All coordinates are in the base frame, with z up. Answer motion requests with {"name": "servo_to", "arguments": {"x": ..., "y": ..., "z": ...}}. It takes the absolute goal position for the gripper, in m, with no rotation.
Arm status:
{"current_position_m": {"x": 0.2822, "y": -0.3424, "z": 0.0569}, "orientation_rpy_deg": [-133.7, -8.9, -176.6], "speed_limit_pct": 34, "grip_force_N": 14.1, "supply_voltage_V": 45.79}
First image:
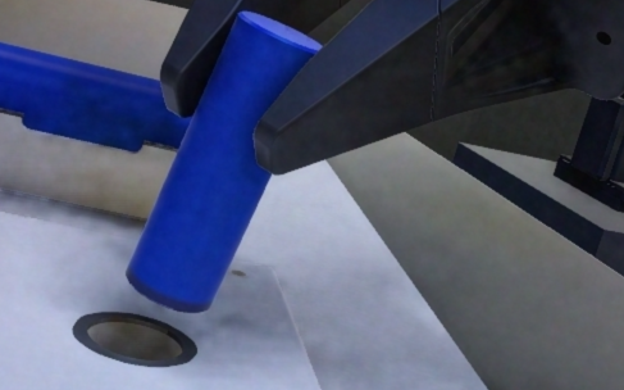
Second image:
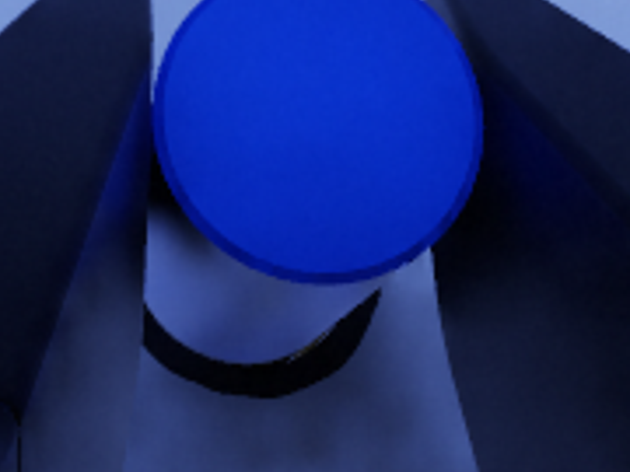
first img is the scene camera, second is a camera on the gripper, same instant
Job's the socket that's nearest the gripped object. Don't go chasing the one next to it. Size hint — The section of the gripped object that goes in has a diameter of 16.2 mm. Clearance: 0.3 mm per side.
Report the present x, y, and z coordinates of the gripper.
{"x": 0.2822, "y": -0.3424, "z": 0.0569}
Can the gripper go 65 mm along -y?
{"name": "servo_to", "arguments": {"x": 0.2822, "y": -0.4074, "z": 0.0569}}
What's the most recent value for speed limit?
34%
